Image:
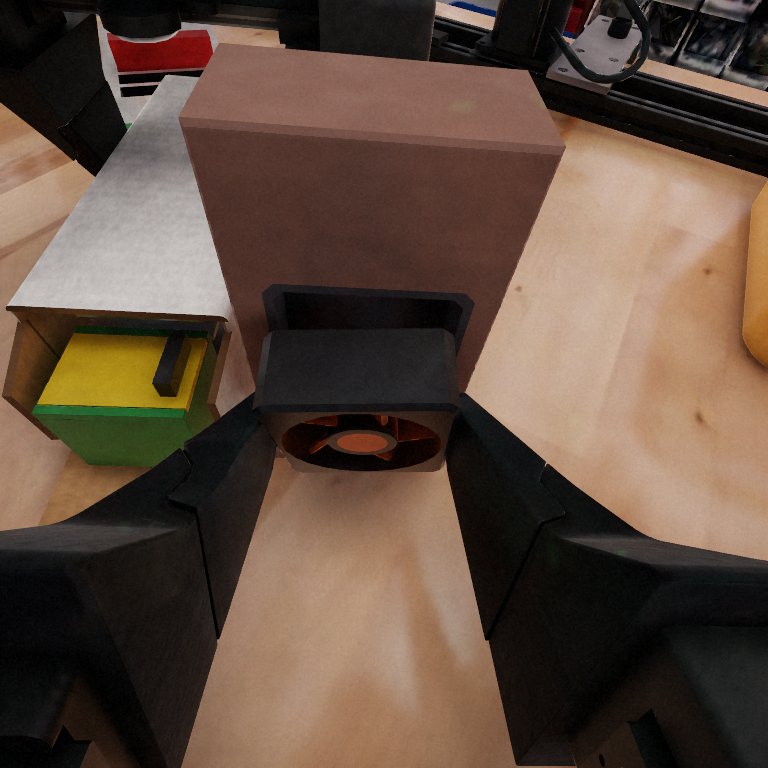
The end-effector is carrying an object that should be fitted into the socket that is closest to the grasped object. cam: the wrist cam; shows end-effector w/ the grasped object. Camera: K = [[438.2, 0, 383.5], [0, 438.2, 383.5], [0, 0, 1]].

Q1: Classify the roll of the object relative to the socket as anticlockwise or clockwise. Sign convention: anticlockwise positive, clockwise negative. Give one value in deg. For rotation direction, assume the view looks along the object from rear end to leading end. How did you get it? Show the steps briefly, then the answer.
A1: Across its leading end, its midline runs from (283, 374) to (445, 372)
Matched to the socket, that would run from (282, 370) to (444, 377)
So it's rolled about 6° anticlockwise
So: 6
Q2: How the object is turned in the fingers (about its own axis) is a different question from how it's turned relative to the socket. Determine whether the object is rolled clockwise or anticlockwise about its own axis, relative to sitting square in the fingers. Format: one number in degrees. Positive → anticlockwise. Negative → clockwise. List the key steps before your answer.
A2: Across its leading end, its midline runs from (283, 374) to (445, 372)
Square in the fingers, that would run from (282, 370) to (444, 377)
So it's rolled about 7° anticlockwise
So: 7
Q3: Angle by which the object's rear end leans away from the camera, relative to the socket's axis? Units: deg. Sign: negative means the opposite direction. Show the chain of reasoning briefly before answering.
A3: If it were straight, the object would be seen about 53° from end-on
It's seen about 60° from end-on
Its rear end leans 60 - 53 = 7° further from the camera, so its leading end points nearer to the camera
So: 7
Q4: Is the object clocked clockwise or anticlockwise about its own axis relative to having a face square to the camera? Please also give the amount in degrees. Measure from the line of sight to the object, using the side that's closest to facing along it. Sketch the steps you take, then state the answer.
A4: Across its leading end, its midline runs from (283, 374) to (445, 372)
Square to the camera, that would run from (282, 371) to (445, 376)
So it's rolled about 5° anticlockwise
So: anticlockwise, 5°
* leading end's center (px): (364, 373)
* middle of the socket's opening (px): (365, 357)
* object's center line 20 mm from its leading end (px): (362, 447)
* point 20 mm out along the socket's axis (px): (364, 422)
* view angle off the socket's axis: 51°
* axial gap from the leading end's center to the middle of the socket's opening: 5.1 mm
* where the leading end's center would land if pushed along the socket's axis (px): (364, 358)
